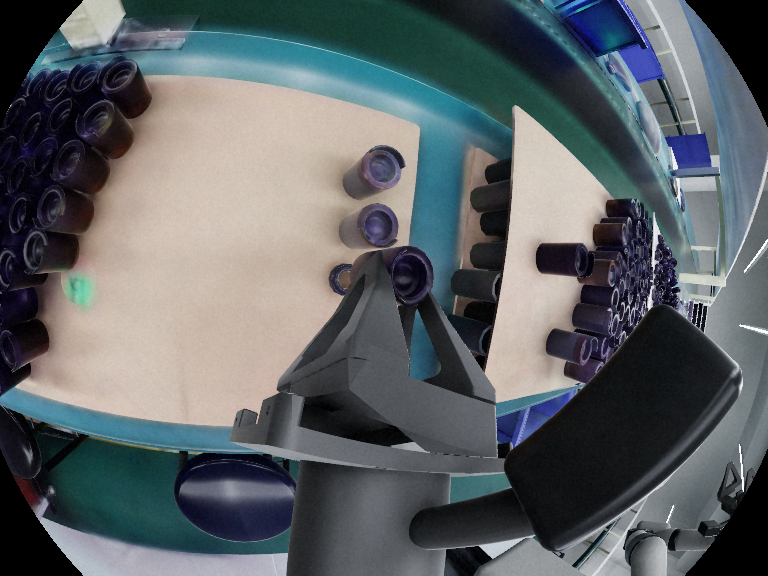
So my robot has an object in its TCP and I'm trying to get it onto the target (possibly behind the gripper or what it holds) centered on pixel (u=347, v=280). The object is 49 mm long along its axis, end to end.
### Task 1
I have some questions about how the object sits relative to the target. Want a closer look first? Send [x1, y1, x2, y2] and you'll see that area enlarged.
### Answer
[310, 200, 430, 320]
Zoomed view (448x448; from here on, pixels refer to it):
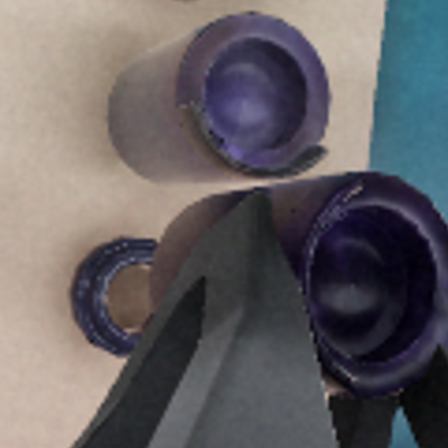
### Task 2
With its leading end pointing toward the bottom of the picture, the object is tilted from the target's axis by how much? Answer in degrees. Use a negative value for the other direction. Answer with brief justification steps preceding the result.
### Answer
Leading end at (232, 283)
30 mm back along its center line: (324, 284)
If it were straight, that would be at (315, 296)
The difference has a component of 13.0 px toward the top of the picture
At about 7.05 px/mm, that's 13.0 / 7.05 = 1.8 mm
Its back end leans asin(1.8 / 30) = 3° that way, so its leading end points toward the bottom of the picture
Answer: 3
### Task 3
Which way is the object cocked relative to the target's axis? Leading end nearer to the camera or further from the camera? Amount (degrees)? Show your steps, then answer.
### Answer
If it were straight, the object would be seen about 23° from end-on
It's seen about 26° from end-on
Its back end leans 26 - 23 = 3° further from the camera, so its leading end points nearer to the camera
Answer: Nearer, 3°
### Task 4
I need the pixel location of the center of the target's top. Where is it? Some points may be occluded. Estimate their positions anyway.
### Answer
(140, 299)
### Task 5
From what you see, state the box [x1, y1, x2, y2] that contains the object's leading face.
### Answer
[146, 192, 311, 375]
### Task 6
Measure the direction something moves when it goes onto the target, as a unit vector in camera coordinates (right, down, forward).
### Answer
[-0.43, -0.10, 0.90]
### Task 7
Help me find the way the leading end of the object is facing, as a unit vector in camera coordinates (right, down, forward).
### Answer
[-0.47, -0.04, 0.88]
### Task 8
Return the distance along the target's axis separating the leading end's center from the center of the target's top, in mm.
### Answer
41.1 mm
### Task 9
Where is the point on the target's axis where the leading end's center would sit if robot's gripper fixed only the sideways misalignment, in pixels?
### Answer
(217, 316)
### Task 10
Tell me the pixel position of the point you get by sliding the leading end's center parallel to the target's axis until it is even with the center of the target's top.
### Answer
(152, 272)
